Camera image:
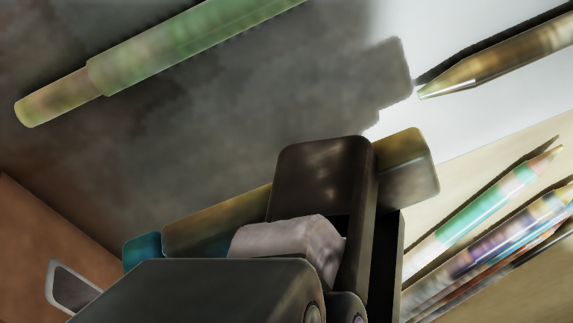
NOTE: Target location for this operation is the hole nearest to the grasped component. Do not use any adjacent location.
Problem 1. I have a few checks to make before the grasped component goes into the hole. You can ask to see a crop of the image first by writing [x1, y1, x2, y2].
[0, 53, 270, 323]
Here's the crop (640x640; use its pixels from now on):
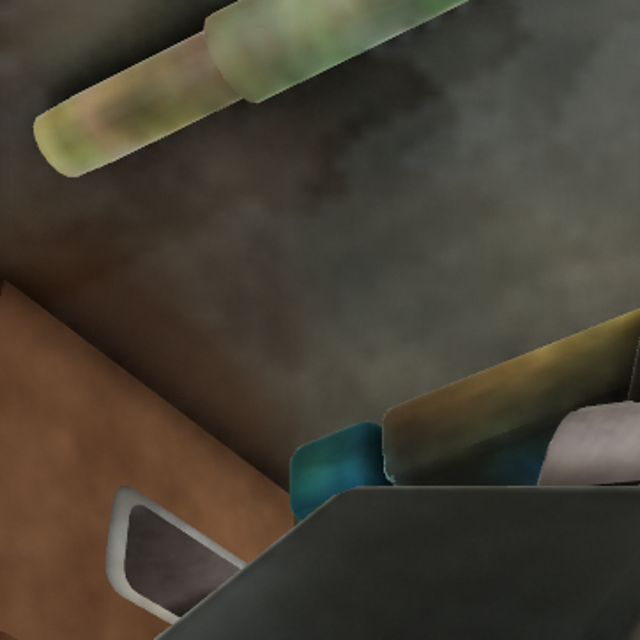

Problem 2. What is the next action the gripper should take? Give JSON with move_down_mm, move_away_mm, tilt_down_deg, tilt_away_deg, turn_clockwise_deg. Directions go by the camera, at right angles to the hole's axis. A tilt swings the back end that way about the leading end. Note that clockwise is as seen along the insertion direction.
{"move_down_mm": 0.2, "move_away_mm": 0.2, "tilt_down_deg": -2, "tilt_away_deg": 1, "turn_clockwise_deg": 4}

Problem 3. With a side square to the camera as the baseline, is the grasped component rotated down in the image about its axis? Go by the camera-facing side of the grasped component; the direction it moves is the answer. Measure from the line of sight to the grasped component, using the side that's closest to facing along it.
no
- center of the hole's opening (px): (193, 580)
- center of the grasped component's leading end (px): (334, 518)
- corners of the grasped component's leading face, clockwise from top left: (280, 446), (380, 516), (384, 585), (280, 520)
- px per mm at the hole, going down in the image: 9.3
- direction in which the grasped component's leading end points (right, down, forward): [-0.91, 0.37, 0.17]
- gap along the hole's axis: 17.8 mm
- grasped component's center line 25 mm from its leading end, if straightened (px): (543, 428)
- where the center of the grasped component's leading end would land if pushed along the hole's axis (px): (191, 579)
